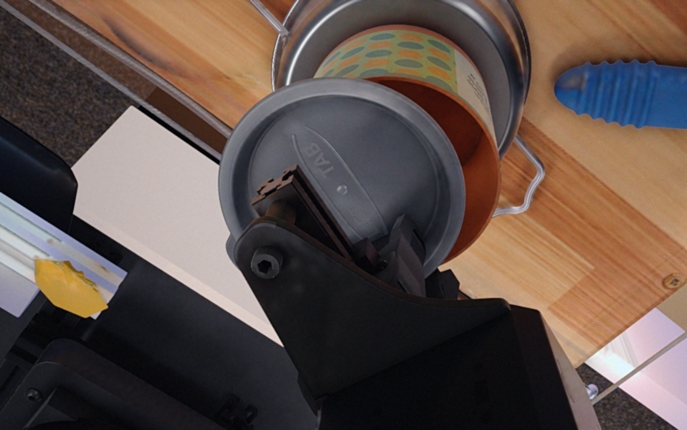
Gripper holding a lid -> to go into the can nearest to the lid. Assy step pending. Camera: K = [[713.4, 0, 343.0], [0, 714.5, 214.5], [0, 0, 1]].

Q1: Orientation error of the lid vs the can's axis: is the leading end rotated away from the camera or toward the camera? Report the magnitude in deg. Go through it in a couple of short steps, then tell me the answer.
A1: Leading end at (342,189)
10 mm back along its center line: (337,205)
If it were straight, that would be at (339,207)
The difference has a component of 1.1 px toward the camera
At about 3.37 px/mm, that's 1.1 / 3.37 = 0.3 mm
Its rear end leans asin(0.3 / 10) = 2° that way, so its leading end points away from the camera
Final answer: Away, 2 deg
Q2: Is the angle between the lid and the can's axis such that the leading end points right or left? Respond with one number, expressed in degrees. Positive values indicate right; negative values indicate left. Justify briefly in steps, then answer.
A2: Leading end at (342,189)
10 mm back along its center line: (337,205)
If it were straight, that would be at (339,207)
The difference has a component of 2.0 px left
At about 3.86 px/mm, that's 2.0 / 3.86 = 0.5 mm
Its rear end leans asin(0.5 / 10) = 3° that way, so its leading end points right
Final answer: 3
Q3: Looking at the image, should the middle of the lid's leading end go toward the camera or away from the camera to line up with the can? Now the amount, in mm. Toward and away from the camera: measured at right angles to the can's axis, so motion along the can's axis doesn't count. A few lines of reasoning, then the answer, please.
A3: Leading end at (342,189), can at (388,183)
Gap along the axis ≈ 9.6 mm
Pushed straight in, it lands at (345,173)
Its miss has a component of 4.4 px toward the camera
Scale that way ≈ 3.16 px/mm
Offset = 4.4 / 3.16 = 1.4 mm
Final answer: Away, 1.4 mm
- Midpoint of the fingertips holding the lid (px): (393,267)
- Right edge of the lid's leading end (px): (441,204)
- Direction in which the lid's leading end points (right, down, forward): [0.14, -0.46, 0.88]
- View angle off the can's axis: 27 deg
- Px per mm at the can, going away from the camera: 3.2
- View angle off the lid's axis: 27 deg
